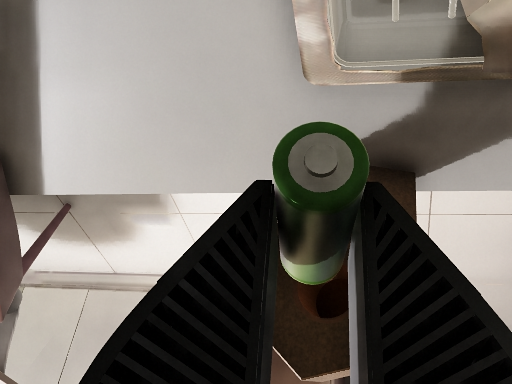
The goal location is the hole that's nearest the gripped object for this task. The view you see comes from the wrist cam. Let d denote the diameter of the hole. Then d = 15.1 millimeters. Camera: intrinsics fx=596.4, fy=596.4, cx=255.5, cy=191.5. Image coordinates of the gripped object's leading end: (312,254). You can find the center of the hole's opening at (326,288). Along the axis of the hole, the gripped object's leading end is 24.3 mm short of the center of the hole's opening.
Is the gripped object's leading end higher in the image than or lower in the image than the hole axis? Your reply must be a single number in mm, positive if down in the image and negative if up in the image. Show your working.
Leading end at (312,254), hole at (326,288)
Gap along the axis ≈ 24.3 mm
Pushed straight in, it lands at (327,273)
Its miss has a component of 14.2 px up in the image
Scale that way ≈ 3.89 px/mm
Offset = 14.2 / 3.89 = 3.7 mm
So: -3.7
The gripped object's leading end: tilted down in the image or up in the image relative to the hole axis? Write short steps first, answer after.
Leading end at (312,254)
50 mm back along its center line: (321,159)
If it were straight, that would be at (253,181)
The difference has a component of 19.0 px up in the image
At about 6.6 px/mm, that's 19.0 / 6.6 = 2.9 mm
Its tail end leans asin(2.9 / 50) = 3° that way, so its leading end points down in the image
So: Down
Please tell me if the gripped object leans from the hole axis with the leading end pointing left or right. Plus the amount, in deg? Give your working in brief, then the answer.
Leading end at (312,254)
50 mm back along its center line: (321,159)
If it were straight, that would be at (253,181)
The difference has a component of 66.5 px right
At about 6.92 px/mm, that's 66.5 / 6.92 = 9.6 mm
Its tail end leans asin(9.6 / 50) = 11° that way, so its leading end points left
So: 11 degrees left
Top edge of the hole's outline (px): (325,258)
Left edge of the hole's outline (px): (297,289)
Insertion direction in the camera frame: [0.25, 0.30, 0.92]
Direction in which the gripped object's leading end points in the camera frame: [0.06, 0.37, 0.93]
